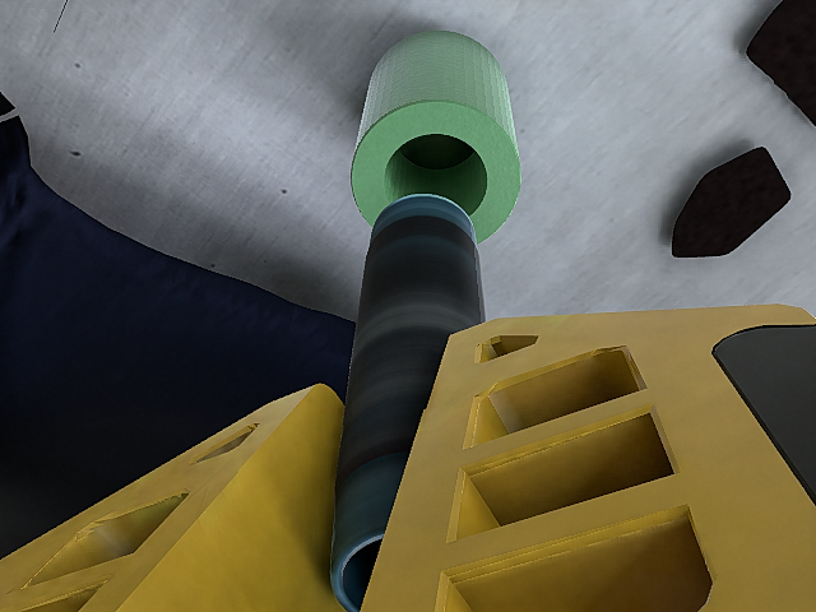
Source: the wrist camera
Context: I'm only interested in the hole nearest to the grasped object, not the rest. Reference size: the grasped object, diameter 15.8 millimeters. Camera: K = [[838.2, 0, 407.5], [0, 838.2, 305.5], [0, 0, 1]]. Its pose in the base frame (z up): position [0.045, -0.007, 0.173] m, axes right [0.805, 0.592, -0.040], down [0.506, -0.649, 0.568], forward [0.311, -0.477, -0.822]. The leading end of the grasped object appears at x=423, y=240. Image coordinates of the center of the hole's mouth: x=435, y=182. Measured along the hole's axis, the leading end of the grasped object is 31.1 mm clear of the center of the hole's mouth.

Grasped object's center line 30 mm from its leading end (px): x=420, y=375
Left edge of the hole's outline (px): x=383, y=180
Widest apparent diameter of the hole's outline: 104 px
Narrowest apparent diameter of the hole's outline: 93 px
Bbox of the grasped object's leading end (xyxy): [370, 193, 475, 284]
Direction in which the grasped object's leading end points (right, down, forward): [0.02, -0.57, 0.82]
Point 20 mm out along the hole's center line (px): x=433, y=239
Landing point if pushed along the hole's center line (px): x=427, y=149
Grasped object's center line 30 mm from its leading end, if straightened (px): x=416, y=375
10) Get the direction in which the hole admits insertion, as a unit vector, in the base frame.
[0.00, 0.00, -1.00]
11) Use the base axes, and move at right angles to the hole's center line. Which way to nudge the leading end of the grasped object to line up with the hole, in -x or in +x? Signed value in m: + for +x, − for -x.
0.0049
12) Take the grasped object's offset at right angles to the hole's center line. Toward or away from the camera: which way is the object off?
Toward the camera
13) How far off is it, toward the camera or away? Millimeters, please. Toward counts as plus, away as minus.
+6.3 mm
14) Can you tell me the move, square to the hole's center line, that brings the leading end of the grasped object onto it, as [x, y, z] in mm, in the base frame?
[4.9, -4.2, 0.0]
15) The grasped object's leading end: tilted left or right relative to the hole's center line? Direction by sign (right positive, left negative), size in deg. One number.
-1
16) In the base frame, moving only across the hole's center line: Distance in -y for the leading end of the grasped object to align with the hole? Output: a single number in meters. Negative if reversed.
0.0042
